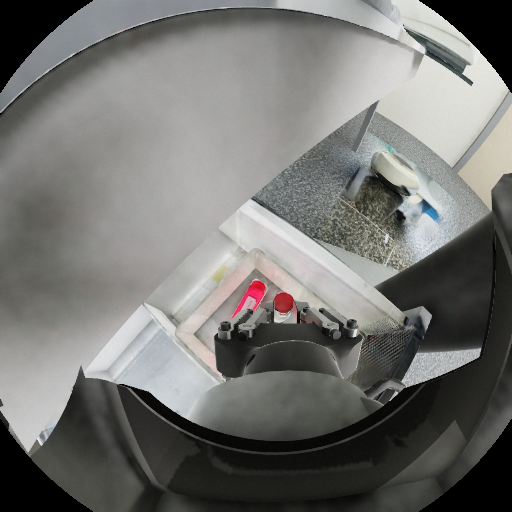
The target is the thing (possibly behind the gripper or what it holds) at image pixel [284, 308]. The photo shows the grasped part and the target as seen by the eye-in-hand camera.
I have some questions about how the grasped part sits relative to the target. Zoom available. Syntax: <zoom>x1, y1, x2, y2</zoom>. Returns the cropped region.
<zoom>220, 250, 320, 350</zoom>
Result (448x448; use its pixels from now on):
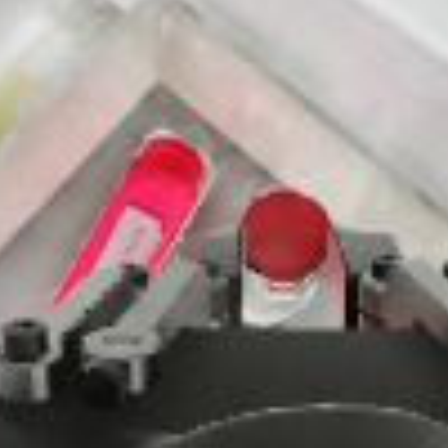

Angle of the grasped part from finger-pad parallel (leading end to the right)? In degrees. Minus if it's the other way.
0
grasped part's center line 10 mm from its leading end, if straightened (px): (288, 233)
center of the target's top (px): (287, 262)
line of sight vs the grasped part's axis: 6°
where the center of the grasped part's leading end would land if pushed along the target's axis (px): (281, 242)
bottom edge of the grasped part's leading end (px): (284, 285)
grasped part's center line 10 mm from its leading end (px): (284, 235)
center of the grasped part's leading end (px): (282, 240)

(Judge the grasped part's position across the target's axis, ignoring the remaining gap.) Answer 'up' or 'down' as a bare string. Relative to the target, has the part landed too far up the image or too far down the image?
up

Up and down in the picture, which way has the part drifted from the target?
Up

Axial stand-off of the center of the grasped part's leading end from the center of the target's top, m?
Can't tell exactly from nearly end-on: about 0.0000 to 0.0210 m. A look from the side would help.
